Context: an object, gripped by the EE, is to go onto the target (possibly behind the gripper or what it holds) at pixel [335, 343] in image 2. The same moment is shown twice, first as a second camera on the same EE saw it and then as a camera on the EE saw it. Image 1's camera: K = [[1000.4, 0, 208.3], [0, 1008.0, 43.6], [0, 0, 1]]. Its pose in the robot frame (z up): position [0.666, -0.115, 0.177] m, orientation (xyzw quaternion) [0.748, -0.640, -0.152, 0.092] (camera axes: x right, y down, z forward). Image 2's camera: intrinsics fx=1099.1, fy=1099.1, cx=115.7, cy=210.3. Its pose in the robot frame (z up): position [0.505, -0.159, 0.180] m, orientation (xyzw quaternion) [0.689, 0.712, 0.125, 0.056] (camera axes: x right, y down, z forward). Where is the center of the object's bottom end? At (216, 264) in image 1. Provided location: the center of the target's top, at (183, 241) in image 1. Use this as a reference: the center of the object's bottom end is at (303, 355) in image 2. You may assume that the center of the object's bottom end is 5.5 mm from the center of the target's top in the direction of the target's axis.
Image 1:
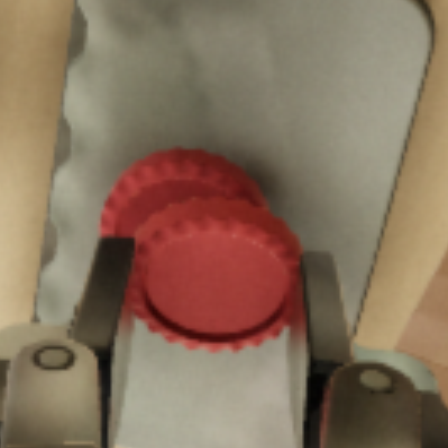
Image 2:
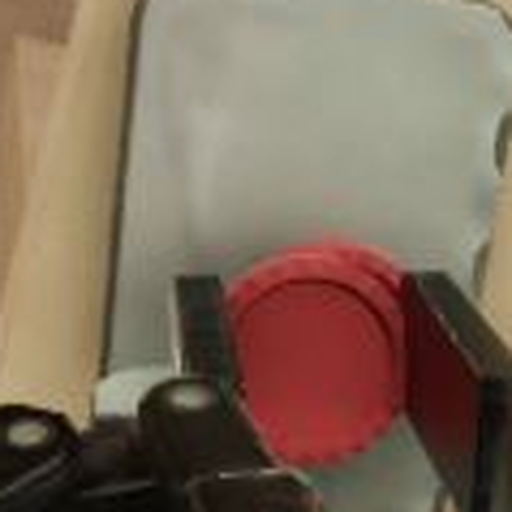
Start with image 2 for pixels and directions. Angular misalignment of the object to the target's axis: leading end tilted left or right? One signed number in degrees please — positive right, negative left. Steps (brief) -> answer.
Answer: Leading end at (303, 355)
10 mm back along its center line: (315, 368)
If it were straight, that would be at (320, 381)
The difference has a component of 5.8 px left
At about 6.63 px/mm, that's 5.8 / 6.63 = 0.9 mm
Its tail end leans asin(0.9 / 10) = 5° that way, so its leading end points right
=> 5
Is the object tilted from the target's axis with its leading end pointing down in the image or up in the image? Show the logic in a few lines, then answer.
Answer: Leading end at (303, 355)
10 mm back along its center line: (315, 368)
If it were straight, that would be at (320, 381)
The difference has a component of 13.0 px up in the image
At about 6.29 px/mm, that's 13.0 / 6.29 = 2.1 mm
Its tail end leans asin(2.1 / 10) = 12° that way, so its leading end points down in the image
=> down
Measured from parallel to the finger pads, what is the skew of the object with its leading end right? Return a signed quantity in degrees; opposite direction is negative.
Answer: 0
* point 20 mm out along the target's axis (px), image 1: (167, 304)
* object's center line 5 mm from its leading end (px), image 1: (215, 284)
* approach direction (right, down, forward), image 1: [0.11, -0.33, 0.94]
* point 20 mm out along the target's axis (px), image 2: (374, 394)
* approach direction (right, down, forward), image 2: [-0.09, -0.25, 0.96]
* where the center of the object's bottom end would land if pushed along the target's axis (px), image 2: (294, 342)
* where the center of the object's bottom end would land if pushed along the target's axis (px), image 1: (219, 247)
